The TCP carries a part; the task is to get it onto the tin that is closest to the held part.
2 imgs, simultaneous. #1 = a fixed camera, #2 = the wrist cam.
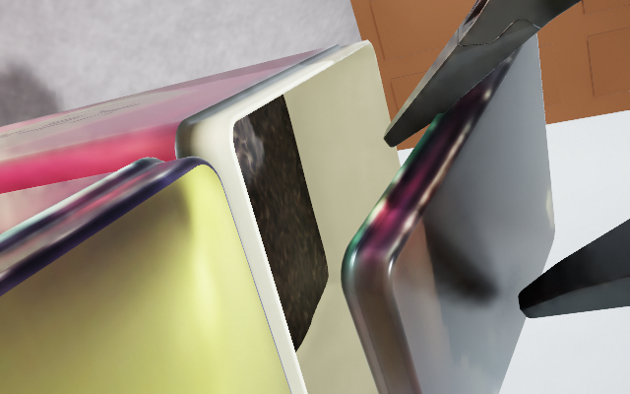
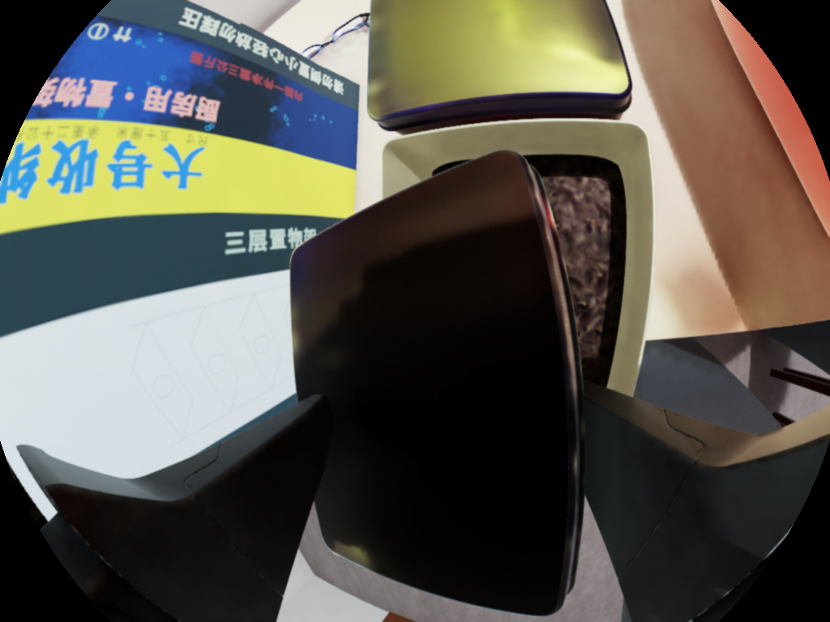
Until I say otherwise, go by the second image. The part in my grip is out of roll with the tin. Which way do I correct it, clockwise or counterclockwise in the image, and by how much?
Clockwise, by 16°.
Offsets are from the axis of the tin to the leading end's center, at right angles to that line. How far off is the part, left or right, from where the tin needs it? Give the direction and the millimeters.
19.4 mm left
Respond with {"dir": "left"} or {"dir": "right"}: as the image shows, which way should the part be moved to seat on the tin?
{"dir": "right"}
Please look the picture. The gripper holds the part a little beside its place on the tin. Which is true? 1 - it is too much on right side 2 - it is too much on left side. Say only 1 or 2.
2
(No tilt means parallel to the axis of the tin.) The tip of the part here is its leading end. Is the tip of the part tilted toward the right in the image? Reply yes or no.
yes
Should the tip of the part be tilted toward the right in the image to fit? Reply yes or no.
no
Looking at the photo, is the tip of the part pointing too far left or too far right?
It's pointing too far right.
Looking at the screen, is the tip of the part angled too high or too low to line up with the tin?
Too low
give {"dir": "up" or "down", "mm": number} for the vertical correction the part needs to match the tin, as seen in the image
{"dir": "up", "mm": 25.5}
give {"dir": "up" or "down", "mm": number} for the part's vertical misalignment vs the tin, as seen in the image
{"dir": "down", "mm": 25.5}
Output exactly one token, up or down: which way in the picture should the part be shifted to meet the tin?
up
